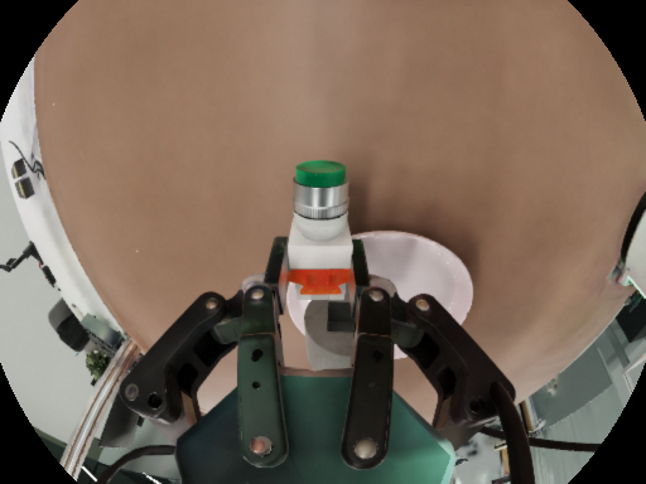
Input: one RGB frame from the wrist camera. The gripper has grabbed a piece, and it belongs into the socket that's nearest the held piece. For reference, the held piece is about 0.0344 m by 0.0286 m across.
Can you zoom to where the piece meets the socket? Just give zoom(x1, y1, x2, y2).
zoom(210, 120, 510, 420)
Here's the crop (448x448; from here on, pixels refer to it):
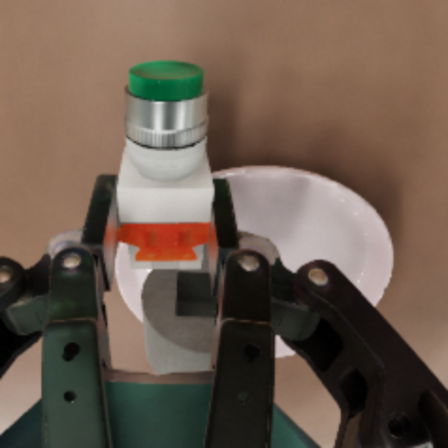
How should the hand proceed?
Twist the piece 5° clockwise, as seen from its rear end. Shift the piece 22.5 mm to the right and 7.8 mm further from the camera. Then slide it straight in.
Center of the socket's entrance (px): x=211, y=293
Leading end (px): x=165, y=260
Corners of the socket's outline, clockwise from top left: x=177, y=271, x=243, y=273, x=248, y=318, x=174, y=315
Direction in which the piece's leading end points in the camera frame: [-0.01, 0.83, 0.56]
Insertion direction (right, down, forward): [-0.01, 0.84, 0.55]
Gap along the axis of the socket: 30.0 mm
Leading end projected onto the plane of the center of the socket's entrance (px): x=165, y=302
